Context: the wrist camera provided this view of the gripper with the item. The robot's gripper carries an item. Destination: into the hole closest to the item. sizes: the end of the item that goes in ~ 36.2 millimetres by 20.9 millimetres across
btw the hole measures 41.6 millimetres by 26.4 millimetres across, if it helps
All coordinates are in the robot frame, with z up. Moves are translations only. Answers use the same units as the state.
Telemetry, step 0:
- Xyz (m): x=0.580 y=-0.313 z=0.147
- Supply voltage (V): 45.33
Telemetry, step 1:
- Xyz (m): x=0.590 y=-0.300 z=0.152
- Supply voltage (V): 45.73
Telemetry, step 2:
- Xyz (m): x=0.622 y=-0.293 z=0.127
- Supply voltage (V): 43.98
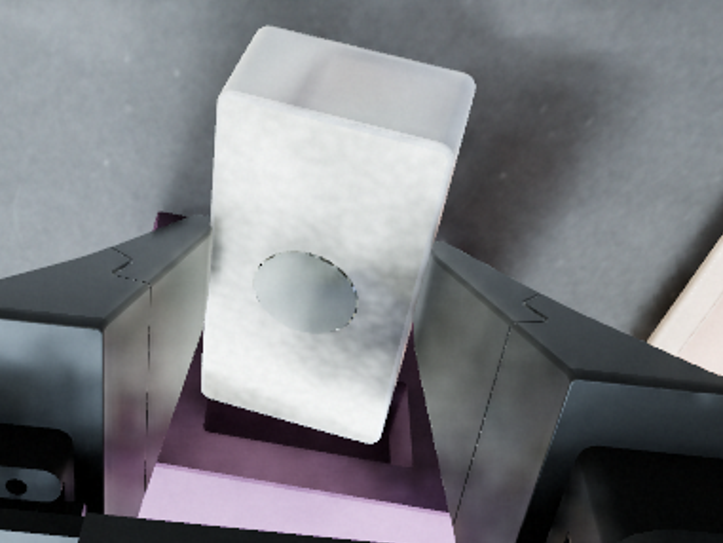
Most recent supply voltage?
43.98 V
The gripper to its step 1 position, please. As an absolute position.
x=0.590 y=-0.300 z=0.152
